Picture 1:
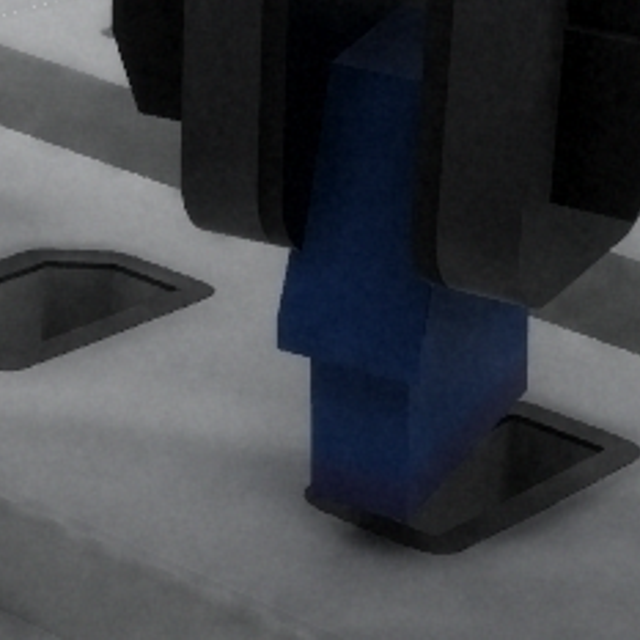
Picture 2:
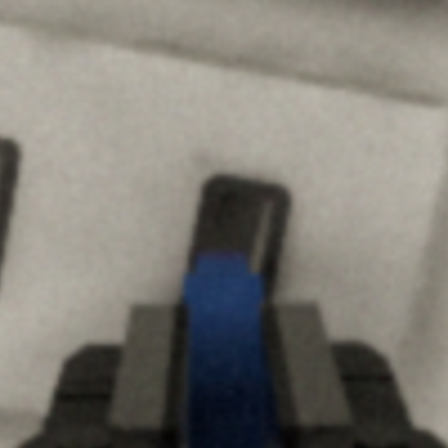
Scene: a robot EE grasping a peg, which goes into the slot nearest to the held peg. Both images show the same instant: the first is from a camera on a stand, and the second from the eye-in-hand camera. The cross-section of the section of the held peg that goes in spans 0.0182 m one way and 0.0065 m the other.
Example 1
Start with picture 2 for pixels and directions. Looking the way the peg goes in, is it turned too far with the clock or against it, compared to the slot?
Against it

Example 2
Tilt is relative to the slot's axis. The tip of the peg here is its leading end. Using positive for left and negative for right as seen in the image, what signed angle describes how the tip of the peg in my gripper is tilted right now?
-3°

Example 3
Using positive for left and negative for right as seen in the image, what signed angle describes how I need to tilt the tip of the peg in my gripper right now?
3°

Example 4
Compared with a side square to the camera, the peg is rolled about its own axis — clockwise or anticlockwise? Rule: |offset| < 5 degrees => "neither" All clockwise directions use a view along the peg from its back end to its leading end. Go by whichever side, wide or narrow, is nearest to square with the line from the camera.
neither

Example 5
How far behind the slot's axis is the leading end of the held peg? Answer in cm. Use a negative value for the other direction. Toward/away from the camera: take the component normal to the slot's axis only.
0.53

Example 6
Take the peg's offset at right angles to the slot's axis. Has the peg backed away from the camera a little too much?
Yes

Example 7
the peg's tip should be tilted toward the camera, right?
no

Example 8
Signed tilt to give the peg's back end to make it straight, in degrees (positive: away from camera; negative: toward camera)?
-7°

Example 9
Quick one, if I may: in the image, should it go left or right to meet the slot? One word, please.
right
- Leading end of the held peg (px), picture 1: (421,441)
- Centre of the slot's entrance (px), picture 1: (476,472)
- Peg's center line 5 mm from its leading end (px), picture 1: (423,369)
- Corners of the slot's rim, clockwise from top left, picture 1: (336,496), (512,411), (609,448), (435,538)
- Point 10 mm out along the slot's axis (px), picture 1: (491,324)
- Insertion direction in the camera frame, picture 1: [-0.07, 0.97, 0.25]
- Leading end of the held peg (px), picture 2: (221,316)
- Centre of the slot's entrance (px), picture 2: (232,266)
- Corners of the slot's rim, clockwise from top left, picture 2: (218,190), (275,200), (245,340), (190,330)
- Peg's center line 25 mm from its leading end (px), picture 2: (224,414)
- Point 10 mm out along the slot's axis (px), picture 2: (236,289)
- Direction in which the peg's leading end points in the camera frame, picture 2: [-0.03, -0.31, 0.95]
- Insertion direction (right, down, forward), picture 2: [-0.06, -0.18, 0.98]
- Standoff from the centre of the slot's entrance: 0.37 cm
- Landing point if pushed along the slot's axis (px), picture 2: (220,307)
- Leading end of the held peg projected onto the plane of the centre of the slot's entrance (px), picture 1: (416,495)

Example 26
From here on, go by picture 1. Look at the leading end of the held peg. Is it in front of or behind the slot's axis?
In front
